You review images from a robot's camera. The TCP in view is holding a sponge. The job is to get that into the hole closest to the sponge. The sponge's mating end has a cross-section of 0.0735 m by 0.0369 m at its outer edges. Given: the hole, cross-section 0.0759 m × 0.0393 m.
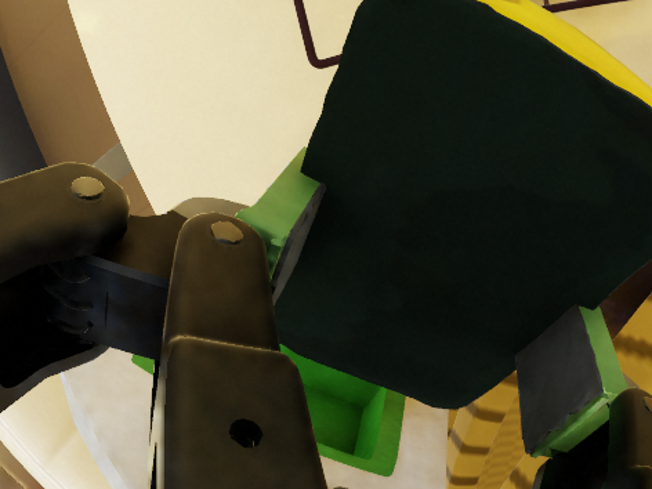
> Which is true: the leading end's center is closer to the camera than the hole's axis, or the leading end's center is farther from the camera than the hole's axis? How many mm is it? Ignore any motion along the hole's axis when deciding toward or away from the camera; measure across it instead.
farther, 14.5 mm
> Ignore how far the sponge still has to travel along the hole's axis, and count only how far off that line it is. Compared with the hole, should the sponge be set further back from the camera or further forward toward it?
Further forward
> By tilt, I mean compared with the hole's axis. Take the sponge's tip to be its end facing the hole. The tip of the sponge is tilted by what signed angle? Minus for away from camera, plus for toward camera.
-11.8°
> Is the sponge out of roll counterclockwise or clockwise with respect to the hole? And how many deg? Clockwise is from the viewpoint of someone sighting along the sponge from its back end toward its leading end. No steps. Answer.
counterclockwise, 0.5°
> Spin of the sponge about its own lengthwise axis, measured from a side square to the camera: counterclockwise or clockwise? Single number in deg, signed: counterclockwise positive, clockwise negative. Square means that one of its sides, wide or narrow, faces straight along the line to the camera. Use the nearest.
17.1
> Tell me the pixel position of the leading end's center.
(364, 332)
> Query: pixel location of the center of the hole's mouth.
(279, 374)
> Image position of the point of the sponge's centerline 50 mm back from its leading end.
(435, 238)
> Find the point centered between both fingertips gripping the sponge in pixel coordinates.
(430, 253)
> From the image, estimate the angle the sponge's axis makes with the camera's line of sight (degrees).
35.4°
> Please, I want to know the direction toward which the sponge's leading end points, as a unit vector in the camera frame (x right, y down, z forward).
[-0.40, 0.70, 0.58]
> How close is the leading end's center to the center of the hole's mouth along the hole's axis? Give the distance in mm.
23.4 mm
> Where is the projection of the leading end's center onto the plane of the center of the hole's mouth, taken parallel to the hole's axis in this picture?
(340, 371)
